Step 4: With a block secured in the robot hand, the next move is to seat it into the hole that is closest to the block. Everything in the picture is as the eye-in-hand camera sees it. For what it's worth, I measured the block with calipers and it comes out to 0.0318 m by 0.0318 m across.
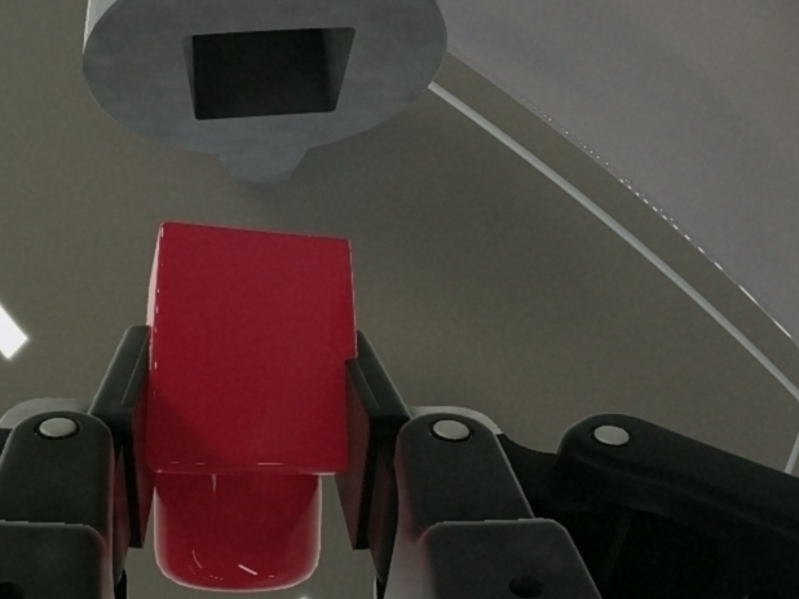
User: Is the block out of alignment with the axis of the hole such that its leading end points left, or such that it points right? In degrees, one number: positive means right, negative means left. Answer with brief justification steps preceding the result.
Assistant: Leading end at (240,264)
50 mm back along its center line: (237,544)
If it were straight, that would be at (261,538)
The difference has a component of 22.8 px left
At about 5.97 px/mm, that's 22.8 / 5.97 = 3.8 mm
Its rear end leans asin(3.8 / 50) = 4° that way, so its leading end points right
=> 4

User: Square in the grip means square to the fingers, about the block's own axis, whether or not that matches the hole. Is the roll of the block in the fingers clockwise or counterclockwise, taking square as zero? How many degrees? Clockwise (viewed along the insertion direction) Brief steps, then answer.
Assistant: Across its leading end, its midline runs from (154,256) to (322,271)
Square in the fingers, that would run from (154,262) to (325,265)
So it's rolled about 11° clockwise
=> 11° clockwise

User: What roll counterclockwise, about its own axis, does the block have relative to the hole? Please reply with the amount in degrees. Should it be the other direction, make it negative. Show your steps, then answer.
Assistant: Across its leading end, its midline runs from (154,256) to (322,271)
Matched to the hole, that would run from (155,263) to (326,264)
So it's rolled about 13° clockwise
=> -13

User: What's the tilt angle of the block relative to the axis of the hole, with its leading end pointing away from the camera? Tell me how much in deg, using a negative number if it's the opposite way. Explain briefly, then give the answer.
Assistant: If it were straight, the block would be seen about 76° from end-on
It's seen about 69° from end-on
Its rear end leans 76 - 69 = 7° toward the camera, so its leading end points away from the camera
=> 7

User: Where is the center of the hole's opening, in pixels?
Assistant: (267,77)

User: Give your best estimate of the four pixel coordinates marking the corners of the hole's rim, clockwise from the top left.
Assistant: (181,36), (356,26), (334,111), (195,120)

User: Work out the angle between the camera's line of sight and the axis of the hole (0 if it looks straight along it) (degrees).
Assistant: 58

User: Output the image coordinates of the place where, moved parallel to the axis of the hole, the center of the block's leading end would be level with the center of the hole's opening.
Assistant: (227,80)
